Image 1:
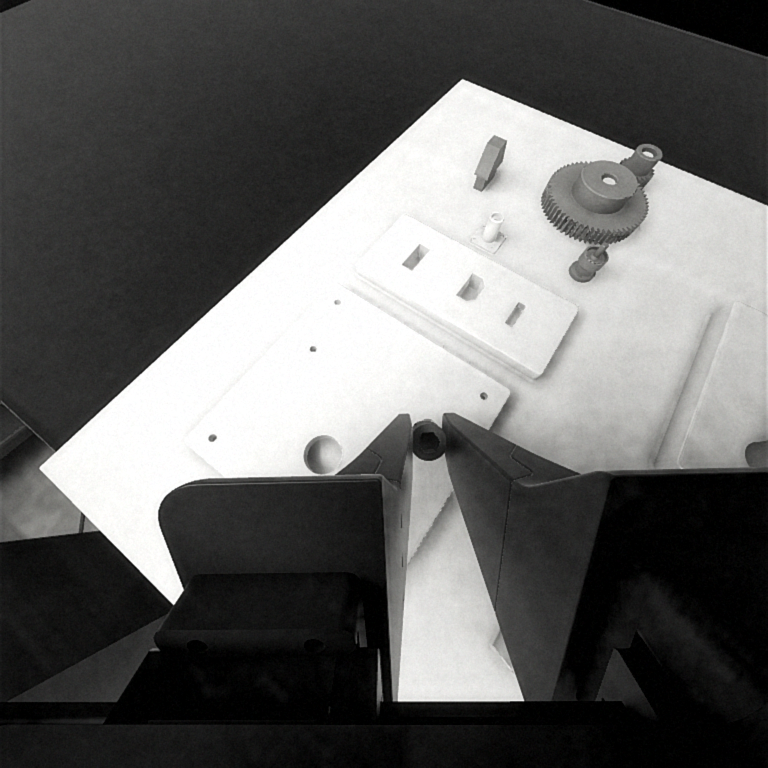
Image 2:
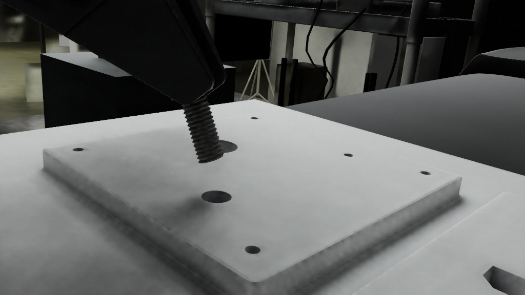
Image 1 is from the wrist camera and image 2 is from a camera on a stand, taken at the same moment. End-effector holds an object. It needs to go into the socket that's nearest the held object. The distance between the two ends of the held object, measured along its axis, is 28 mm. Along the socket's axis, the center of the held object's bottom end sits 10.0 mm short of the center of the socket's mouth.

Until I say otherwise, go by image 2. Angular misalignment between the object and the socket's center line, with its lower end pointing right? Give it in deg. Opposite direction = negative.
+19
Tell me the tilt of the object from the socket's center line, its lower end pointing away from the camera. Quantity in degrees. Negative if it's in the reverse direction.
-7
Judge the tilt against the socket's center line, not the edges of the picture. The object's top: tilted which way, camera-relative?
Away from the camera.
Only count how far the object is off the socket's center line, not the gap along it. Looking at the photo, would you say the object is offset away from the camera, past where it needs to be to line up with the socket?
Yes
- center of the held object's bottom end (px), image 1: (421, 430)
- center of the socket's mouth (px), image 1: (428, 428)
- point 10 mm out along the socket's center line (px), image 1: (431, 423)
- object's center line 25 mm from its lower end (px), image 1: (427, 440)
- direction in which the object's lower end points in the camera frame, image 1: [0.03, 0.01, 1.00]
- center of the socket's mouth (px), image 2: (216, 196)
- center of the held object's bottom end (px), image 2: (211, 158)
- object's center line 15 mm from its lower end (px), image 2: (197, 111)
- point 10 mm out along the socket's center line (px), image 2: (218, 165)
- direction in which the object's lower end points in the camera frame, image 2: [0.26, 0.94, 0.20]
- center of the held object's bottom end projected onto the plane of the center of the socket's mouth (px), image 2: (210, 189)
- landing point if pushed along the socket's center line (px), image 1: (418, 434)
